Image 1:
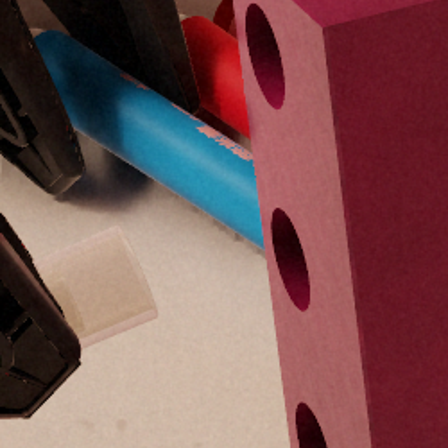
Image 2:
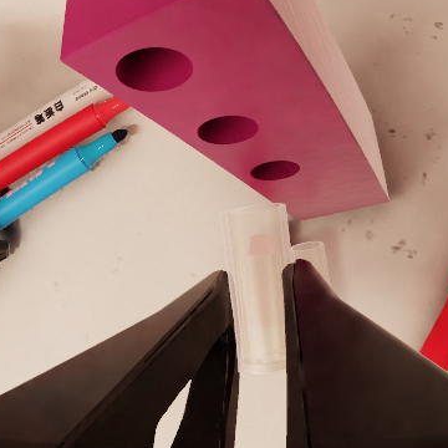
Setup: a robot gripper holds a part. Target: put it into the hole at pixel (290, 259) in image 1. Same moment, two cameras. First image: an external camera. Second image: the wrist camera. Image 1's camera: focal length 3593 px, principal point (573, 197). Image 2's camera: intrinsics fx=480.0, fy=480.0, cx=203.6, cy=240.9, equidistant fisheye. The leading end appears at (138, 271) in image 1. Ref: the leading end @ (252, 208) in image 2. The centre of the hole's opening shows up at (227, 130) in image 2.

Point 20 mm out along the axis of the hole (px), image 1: (168, 292)
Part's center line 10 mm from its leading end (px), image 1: (76, 297)
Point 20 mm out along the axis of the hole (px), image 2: (234, 200)
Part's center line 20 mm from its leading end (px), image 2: (262, 296)
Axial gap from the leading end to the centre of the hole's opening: 0.0263 m
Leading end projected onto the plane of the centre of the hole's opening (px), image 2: (241, 107)
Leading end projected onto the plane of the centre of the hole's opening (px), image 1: (302, 227)
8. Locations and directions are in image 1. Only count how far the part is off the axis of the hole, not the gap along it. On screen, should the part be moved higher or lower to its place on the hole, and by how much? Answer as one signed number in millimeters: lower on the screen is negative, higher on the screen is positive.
-4.3 mm
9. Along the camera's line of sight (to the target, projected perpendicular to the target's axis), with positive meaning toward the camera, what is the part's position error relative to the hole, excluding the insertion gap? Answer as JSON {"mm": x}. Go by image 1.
{"mm": 11.4}
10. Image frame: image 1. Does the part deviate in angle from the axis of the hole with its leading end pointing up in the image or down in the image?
Up
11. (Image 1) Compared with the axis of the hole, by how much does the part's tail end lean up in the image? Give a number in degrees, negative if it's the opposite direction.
-8.6
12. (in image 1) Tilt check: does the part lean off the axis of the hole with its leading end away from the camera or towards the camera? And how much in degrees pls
8.5 degrees towards
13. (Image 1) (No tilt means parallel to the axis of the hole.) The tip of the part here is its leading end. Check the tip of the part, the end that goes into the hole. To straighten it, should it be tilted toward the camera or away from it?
Away from it
